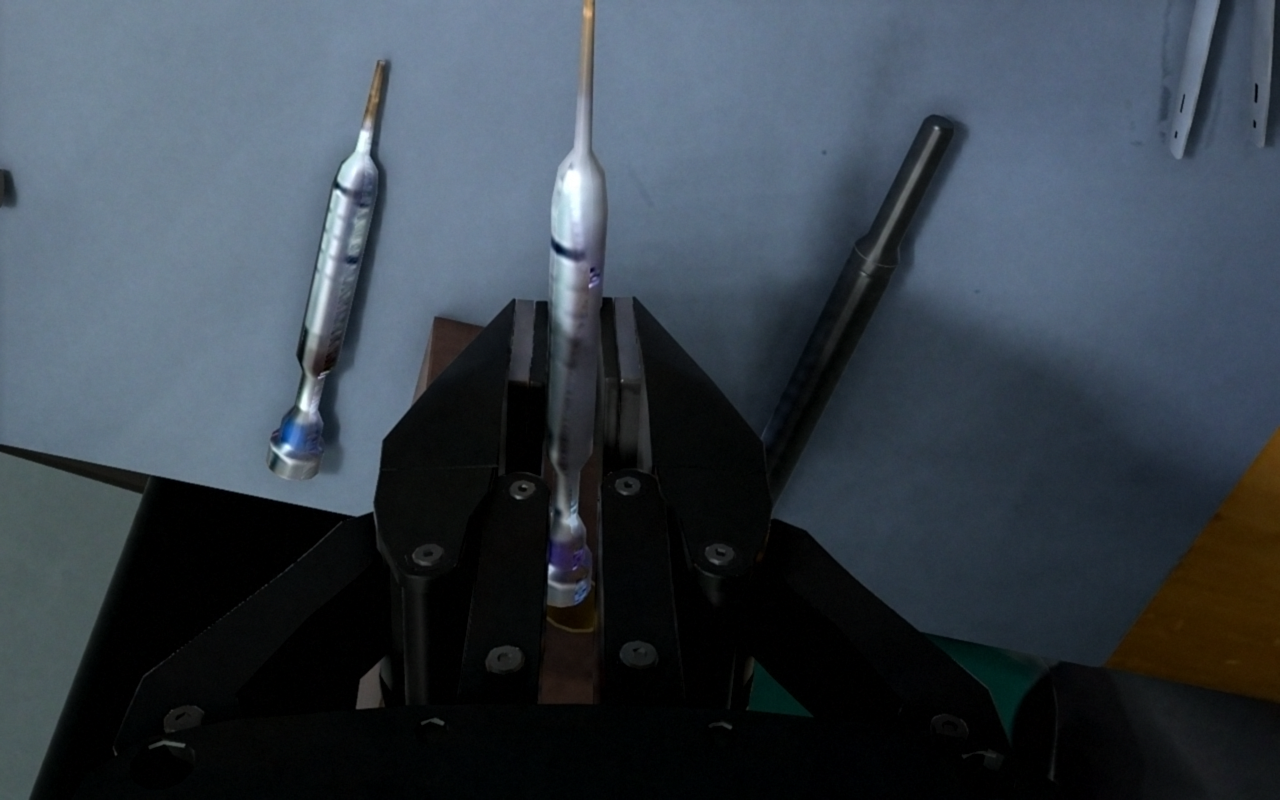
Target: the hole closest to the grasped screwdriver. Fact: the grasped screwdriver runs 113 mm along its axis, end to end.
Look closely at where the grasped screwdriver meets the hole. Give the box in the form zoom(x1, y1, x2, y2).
zoom(420, 440, 660, 680)
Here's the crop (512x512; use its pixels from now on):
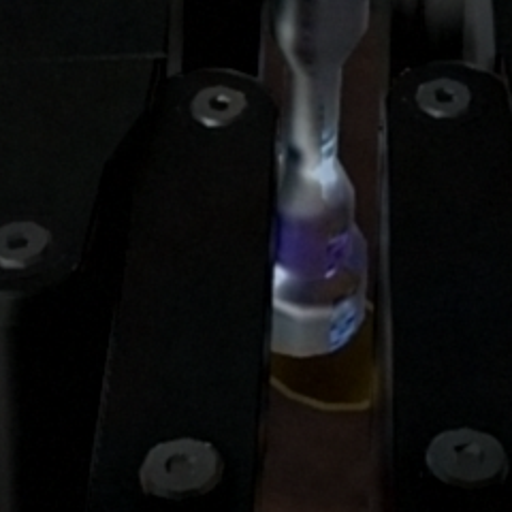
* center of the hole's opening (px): [324, 344]
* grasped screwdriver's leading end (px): [301, 305]
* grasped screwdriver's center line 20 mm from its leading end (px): [308, 143]
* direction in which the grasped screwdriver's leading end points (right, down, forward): [-0.07, 0.72, 0.69]
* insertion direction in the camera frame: [-0.30, 0.75, 0.59]
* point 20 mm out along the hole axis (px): [392, 175]
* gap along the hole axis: 4 mm
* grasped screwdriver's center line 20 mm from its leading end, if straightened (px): [367, 132]
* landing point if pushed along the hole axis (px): [289, 335]

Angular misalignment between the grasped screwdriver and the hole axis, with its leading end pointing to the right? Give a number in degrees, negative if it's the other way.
12

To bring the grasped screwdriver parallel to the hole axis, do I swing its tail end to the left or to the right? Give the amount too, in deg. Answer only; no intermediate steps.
12° right

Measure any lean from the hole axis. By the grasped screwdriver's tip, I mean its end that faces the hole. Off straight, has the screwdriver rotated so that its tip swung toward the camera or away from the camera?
Away from the camera
